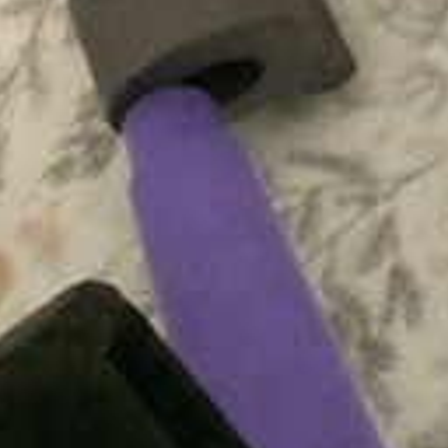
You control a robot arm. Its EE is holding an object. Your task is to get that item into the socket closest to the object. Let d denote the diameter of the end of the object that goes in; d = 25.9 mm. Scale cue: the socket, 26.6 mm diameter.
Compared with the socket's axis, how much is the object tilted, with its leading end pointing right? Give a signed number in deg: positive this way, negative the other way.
0

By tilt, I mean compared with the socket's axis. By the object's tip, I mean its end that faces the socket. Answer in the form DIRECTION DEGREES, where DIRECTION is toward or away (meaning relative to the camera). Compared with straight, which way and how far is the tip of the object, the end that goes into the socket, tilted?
away 20

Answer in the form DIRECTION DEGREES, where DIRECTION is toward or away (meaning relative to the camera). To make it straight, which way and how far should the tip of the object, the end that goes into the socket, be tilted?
toward 20
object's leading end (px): (169, 120)
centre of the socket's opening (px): (215, 86)
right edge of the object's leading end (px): (214, 102)
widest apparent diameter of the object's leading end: 98 px
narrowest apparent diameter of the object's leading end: 67 px
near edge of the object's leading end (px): (155, 88)
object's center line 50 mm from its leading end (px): (228, 285)
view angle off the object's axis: 47°
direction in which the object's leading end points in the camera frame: [-0.24, -0.62, 0.75]
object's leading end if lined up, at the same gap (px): (222, 103)
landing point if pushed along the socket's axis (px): (162, 103)
